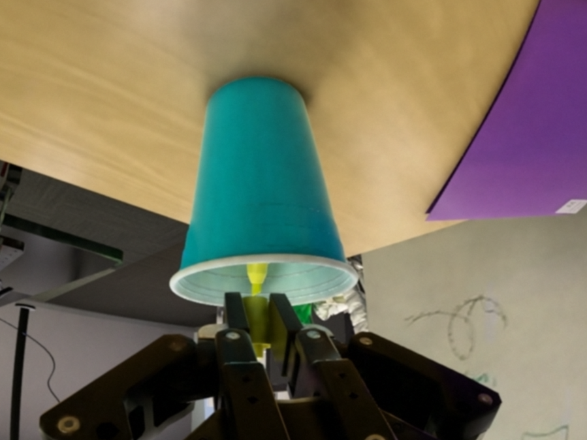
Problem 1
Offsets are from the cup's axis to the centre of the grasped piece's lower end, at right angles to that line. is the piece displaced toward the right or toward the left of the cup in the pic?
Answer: toward the left

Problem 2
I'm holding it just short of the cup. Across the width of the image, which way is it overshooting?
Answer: To the left.

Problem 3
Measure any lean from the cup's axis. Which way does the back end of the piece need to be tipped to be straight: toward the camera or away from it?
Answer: The back end needs to be tipped away from the camera.

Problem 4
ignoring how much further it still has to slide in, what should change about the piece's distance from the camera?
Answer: make it farther

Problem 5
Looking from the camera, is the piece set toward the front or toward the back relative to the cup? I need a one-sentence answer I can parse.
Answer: It is set toward the front.

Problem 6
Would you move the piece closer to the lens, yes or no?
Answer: No
